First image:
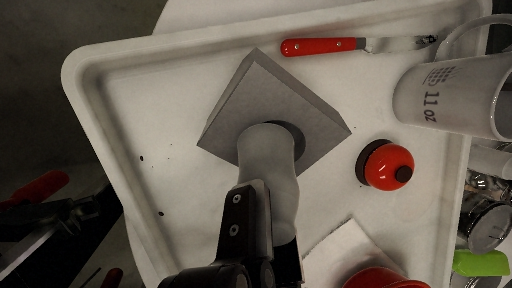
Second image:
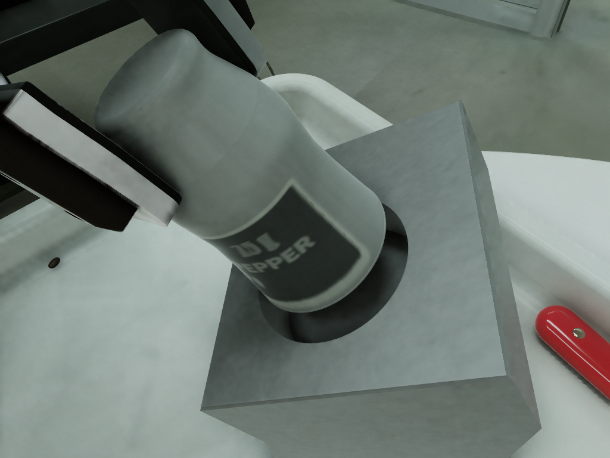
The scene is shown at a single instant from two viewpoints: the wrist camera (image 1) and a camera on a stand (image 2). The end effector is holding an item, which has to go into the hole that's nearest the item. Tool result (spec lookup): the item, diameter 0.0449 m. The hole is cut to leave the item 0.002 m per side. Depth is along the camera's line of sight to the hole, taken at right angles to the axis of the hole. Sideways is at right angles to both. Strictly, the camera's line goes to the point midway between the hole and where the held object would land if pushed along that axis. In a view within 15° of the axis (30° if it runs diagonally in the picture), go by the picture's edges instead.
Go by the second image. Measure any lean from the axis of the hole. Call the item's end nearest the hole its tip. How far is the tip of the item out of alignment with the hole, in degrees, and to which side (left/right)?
4 degrees, right
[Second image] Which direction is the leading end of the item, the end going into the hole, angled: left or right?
right
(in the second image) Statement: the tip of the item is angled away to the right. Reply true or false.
true
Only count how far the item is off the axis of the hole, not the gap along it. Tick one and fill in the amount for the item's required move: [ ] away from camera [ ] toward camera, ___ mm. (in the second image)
Toward camera, 7 mm
